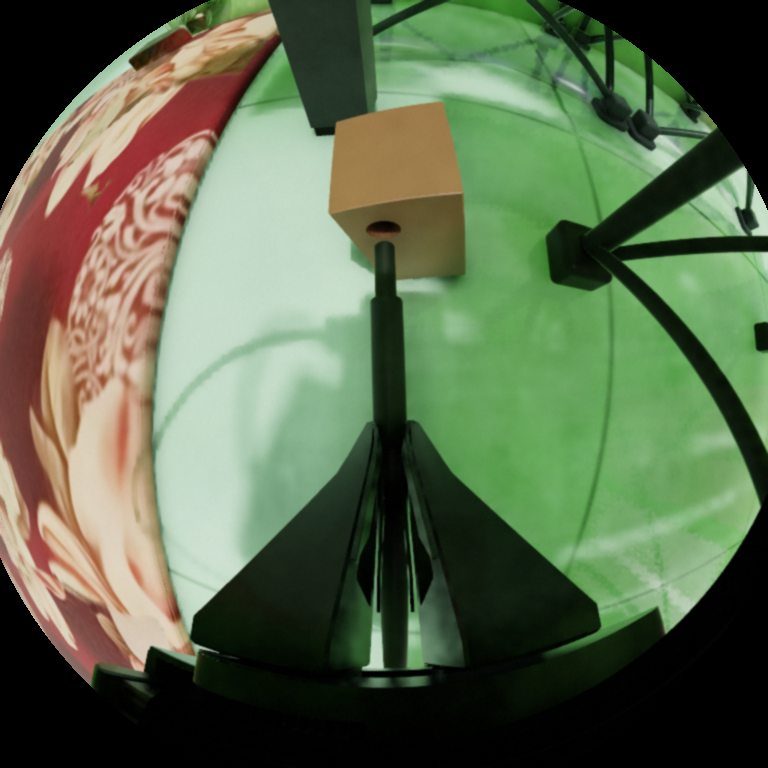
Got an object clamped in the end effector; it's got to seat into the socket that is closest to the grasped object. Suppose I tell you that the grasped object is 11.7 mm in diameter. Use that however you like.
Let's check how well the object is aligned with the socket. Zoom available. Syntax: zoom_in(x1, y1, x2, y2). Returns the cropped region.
zoom_in(280, 200, 450, 370)
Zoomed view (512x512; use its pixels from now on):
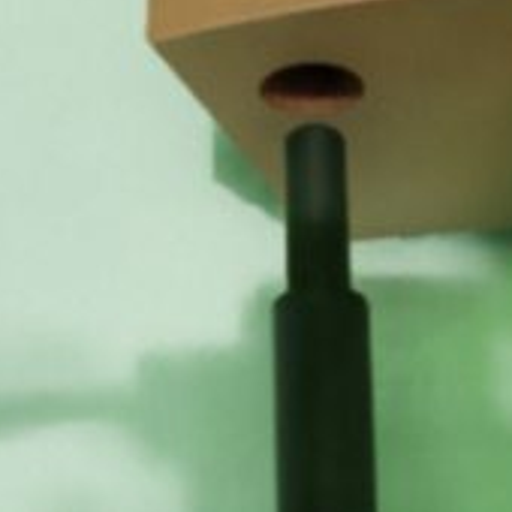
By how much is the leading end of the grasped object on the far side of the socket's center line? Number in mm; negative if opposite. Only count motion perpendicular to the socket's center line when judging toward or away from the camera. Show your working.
Leading end at (314, 136), socket at (311, 90)
Gap along the axis ≈ 3.8 mm
Pushed straight in, it lands at (313, 111)
Its miss has a component of 21.1 px further from the camera
Scale that way ≈ 3.88 px/mm
Offset = 21.1 / 3.88 = 5.4 mm
Answer: 5.4
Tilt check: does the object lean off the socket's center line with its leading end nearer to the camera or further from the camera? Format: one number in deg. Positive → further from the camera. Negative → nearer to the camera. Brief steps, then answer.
Leading end at (314, 136)
30 mm back along its center line: (321, 360)
If it were straight, that would be at (320, 362)
The difference has a component of 1.8 px nearer to the camera
At about 1.94 px/mm, that's 1.8 / 1.94 = 0.9 mm
Its rear end leans asin(0.9 / 30) = 2° that way, so its leading end points further from the camera
Answer: 2
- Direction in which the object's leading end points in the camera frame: [-0.03, -1.00, 0.04]
